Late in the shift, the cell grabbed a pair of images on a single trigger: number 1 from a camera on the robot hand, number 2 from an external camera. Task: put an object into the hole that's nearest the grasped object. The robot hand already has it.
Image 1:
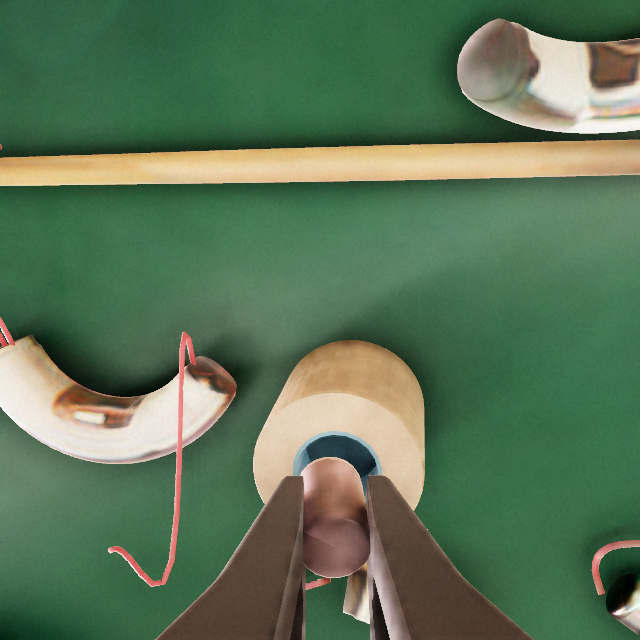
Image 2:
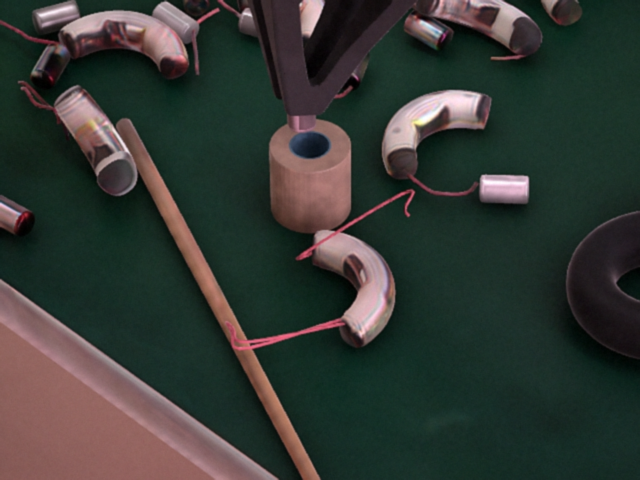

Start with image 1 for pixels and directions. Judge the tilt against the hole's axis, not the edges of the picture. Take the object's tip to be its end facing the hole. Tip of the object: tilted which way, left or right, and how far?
9° to the left
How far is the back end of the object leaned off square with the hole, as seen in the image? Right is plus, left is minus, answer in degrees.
9°
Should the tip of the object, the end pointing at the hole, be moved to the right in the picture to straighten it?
Yes
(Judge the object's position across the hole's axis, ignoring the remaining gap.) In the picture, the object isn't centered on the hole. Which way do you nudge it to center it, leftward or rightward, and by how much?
Rightward, 1 mm
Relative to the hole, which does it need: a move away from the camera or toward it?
away
